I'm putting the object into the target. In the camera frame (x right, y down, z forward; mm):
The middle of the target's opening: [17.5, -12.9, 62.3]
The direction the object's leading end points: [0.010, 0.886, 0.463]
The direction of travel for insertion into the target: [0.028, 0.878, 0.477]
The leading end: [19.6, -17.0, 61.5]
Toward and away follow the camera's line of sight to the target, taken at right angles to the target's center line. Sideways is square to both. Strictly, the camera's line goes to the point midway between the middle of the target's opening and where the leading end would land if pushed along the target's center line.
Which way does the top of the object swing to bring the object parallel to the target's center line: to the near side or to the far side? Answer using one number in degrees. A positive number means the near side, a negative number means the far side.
1

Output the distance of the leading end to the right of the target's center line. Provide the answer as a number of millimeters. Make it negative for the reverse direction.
1.8

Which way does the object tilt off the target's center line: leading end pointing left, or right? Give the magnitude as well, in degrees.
1° left

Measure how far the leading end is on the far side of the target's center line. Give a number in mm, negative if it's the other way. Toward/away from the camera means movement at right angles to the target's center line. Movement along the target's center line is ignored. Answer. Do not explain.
1.8
